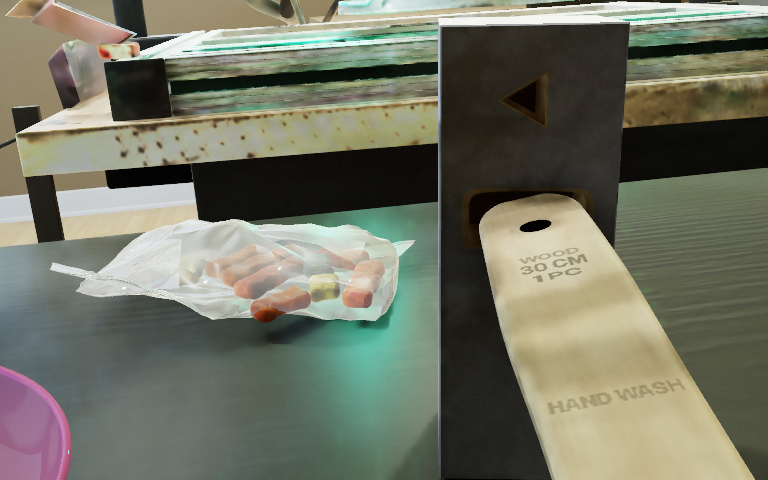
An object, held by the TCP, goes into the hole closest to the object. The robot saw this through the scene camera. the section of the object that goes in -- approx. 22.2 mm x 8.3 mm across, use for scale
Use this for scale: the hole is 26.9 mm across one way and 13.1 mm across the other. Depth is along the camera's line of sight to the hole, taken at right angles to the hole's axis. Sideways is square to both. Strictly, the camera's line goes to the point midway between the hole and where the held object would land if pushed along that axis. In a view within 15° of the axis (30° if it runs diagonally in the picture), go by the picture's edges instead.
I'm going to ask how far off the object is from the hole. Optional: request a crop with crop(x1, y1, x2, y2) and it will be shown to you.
crop(370, 140, 620, 390)
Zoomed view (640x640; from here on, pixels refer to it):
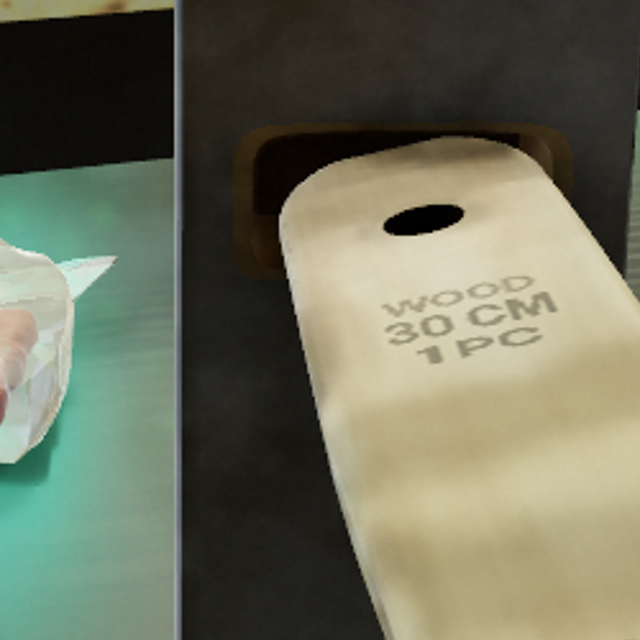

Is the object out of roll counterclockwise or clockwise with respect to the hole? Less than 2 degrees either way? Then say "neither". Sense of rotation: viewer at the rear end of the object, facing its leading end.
counterclockwise

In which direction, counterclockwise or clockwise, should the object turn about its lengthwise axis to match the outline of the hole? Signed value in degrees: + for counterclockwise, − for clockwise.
-13

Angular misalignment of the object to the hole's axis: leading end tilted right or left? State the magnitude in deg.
1 degree left

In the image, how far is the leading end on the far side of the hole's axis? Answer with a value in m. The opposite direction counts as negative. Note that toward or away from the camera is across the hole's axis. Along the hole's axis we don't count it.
-0.0031

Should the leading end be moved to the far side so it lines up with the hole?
yes
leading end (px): (395, 185)
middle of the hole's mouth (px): (401, 201)
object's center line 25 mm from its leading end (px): (436, 271)
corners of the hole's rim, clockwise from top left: (253, 132), (555, 130), (547, 269), (251, 269)
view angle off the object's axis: 17 degrees
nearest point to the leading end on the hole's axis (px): (407, 217)
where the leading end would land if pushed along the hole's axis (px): (389, 170)
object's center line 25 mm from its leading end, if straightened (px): (431, 273)
